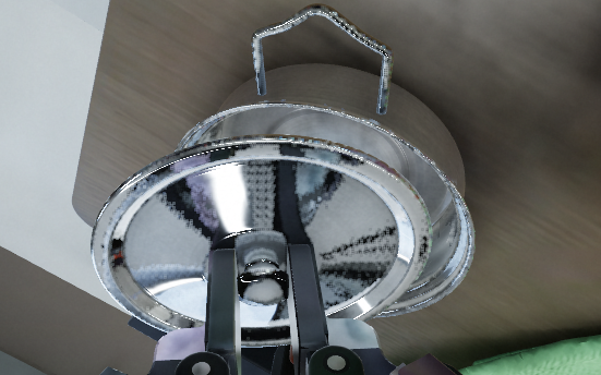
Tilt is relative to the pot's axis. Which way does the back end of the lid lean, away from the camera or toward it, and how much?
Toward the camera, 6 degrees.

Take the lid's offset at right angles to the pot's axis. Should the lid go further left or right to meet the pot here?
right

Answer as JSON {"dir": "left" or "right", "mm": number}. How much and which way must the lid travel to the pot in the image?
{"dir": "right", "mm": 10.7}

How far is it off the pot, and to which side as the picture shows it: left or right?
10.7 mm to the left

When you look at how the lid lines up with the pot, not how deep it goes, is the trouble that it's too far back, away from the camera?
No

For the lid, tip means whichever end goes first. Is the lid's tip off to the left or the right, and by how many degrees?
The left, 21°

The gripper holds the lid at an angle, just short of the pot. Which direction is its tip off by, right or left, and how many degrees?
Left, 21 degrees
